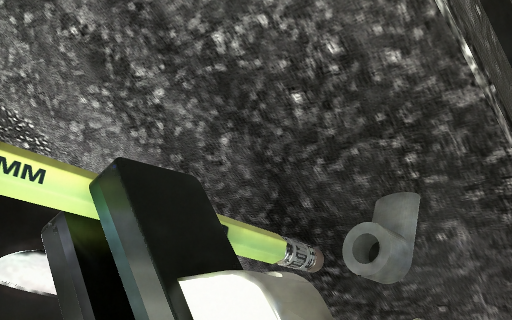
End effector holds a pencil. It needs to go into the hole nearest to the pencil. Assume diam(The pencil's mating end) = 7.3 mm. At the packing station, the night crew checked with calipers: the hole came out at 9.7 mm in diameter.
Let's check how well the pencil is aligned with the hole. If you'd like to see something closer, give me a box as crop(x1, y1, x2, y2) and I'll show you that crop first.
crop(240, 100, 460, 320)
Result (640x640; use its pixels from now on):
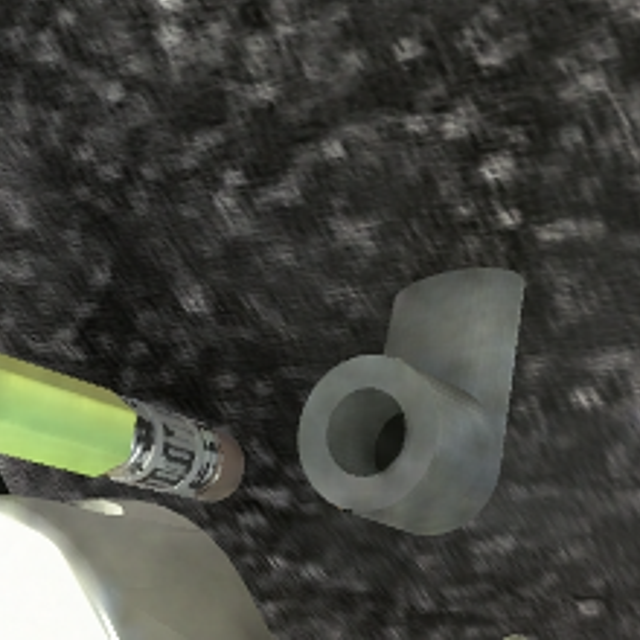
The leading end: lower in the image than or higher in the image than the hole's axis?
lower
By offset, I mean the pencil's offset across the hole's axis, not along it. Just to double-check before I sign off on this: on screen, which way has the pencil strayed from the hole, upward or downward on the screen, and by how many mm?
Downward, 9 mm
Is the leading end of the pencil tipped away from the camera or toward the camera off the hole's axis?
away
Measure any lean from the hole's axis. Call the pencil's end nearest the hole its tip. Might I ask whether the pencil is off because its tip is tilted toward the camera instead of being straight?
No
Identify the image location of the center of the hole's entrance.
x=365, y=431
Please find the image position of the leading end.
x=216, y=466
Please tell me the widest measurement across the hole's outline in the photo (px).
90 px
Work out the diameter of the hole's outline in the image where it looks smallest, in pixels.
78 px
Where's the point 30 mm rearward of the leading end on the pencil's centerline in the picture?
x=27, y=410
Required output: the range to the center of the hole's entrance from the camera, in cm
16.9 cm
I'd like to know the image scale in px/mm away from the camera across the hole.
8.1
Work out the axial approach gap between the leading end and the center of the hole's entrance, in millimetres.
24 mm
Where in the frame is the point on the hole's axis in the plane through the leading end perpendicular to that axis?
x=241, y=380
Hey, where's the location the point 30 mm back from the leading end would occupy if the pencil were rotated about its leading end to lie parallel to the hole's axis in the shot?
x=7, y=396
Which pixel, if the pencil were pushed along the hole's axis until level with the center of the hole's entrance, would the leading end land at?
x=344, y=510
